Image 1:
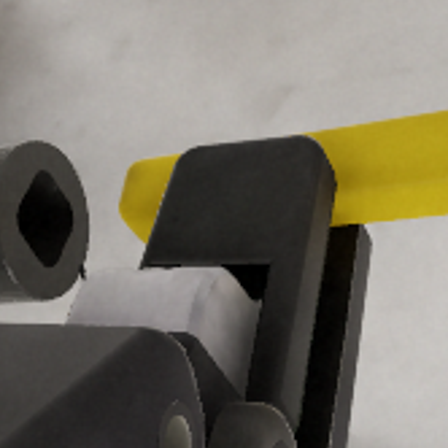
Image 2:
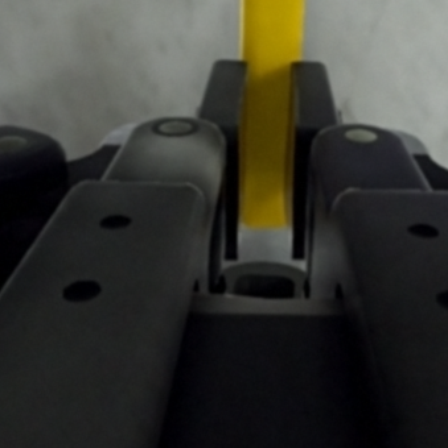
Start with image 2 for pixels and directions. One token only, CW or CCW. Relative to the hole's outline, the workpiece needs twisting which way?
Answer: CW

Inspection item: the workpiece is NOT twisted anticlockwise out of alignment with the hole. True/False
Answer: False

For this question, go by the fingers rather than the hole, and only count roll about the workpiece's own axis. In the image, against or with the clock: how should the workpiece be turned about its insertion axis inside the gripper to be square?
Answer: with the clock

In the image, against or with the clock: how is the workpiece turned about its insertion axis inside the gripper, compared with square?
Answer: against the clock

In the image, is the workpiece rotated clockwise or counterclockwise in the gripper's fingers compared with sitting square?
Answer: counterclockwise
